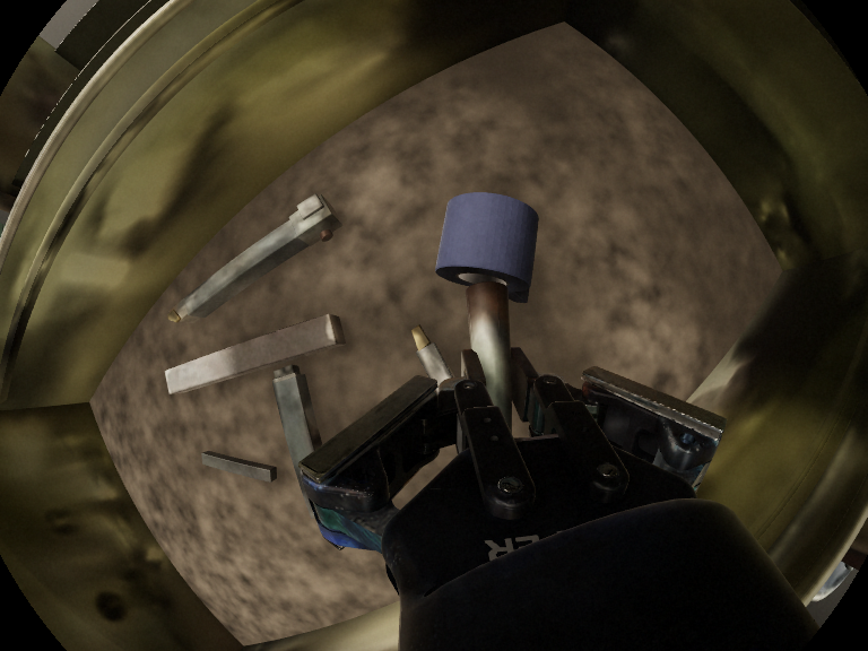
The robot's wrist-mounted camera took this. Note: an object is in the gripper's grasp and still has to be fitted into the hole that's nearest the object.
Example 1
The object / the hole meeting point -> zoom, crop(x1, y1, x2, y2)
crop(370, 250, 600, 480)
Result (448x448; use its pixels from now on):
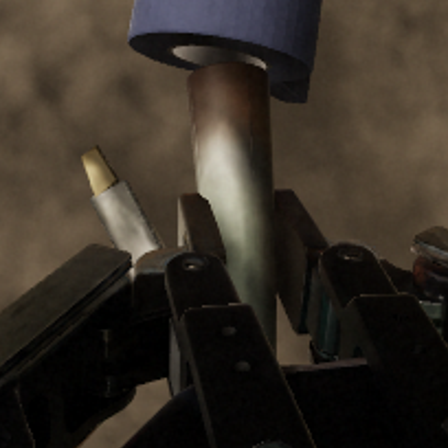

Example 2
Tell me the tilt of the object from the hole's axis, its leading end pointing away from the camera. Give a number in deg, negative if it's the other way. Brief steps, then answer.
If it were straight, the object would be seen about 79° from end-on
It's seen about 66° from end-on
Its rear end leans 79 - 66 = 13° nearer to the camera, so its leading end points further from the camera
Final answer: 13

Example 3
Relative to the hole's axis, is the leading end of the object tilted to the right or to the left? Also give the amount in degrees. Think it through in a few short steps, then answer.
Leading end at (227, 79)
50 mm back along its center line: (240, 264)
If it were straight, that would be at (195, 262)
The difference has a component of 42.6 px to the right
At about 3.87 px/mm, that's 42.6 / 3.87 = 11.0 mm
Its rear end leans asin(11.0 / 50) = 13° that way, so its leading end points to the left
Final answer: 13° left

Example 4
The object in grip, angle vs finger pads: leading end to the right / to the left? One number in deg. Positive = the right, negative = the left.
1

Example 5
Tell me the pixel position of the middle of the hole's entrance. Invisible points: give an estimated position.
(219, 59)

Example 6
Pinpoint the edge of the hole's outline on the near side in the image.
(220, 48)

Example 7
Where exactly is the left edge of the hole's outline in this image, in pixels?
(172, 51)

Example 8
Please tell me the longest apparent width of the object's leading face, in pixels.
84

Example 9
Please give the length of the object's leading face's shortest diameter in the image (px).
35

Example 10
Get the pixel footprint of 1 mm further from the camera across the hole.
0.8

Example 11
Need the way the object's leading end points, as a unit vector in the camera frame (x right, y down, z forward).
[-0.02, -0.95, 0.32]

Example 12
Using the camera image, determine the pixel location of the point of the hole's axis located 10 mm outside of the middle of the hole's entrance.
(213, 95)

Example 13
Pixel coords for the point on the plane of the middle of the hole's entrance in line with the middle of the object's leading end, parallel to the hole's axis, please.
(229, 62)
